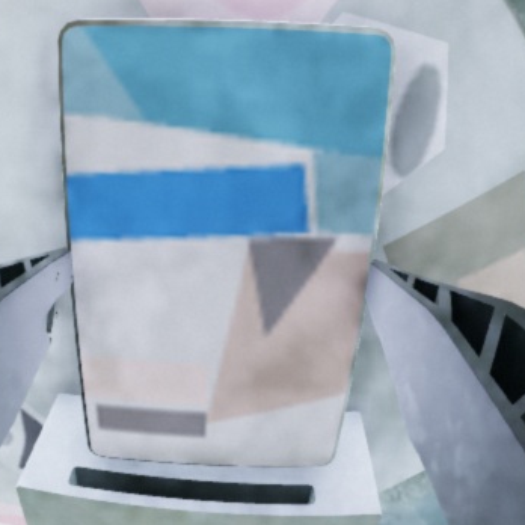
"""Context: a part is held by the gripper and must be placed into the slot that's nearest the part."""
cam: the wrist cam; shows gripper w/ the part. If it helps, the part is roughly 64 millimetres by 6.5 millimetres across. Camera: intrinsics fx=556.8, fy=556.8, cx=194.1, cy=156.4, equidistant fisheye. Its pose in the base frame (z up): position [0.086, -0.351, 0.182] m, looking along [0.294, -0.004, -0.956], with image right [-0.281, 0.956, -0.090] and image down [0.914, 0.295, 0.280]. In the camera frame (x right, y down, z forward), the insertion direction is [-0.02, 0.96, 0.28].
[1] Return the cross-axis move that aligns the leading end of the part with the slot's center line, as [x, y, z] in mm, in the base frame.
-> [1.2, -4.4, 6.2]

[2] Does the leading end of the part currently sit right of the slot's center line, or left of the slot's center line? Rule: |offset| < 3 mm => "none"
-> Right

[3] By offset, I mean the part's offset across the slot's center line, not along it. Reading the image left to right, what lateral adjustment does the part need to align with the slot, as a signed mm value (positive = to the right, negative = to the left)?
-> -4.8 mm

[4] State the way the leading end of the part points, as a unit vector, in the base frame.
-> [0.96, 0.27, 0.01]

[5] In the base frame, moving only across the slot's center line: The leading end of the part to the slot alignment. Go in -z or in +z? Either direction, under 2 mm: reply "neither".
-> +z

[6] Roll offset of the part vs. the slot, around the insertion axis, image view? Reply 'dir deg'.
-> ccw 2

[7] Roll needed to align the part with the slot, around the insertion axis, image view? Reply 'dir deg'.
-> cw 2

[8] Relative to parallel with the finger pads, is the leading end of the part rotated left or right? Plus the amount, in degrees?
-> 0 degrees

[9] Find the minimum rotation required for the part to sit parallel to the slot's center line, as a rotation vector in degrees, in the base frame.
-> [0, 1, 0]

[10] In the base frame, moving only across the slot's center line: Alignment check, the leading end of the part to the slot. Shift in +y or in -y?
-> -y

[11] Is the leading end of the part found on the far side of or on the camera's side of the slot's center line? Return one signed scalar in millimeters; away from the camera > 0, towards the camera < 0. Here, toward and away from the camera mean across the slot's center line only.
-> +5.9

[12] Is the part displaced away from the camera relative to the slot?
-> Yes

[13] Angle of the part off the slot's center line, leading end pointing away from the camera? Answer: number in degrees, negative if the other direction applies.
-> -1

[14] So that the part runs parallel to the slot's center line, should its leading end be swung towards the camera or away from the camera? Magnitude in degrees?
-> Away, 1 degree
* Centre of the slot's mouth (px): [190, 489]
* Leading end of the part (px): [210, 458]
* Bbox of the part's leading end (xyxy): [91, 441, 330, 468]
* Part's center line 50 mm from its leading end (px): [218, 298]
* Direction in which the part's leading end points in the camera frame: [-0.02, 0.96, 0.27]
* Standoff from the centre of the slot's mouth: 6.4 mm
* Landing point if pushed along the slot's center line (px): [210, 474]
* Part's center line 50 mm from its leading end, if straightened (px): [219, 300]
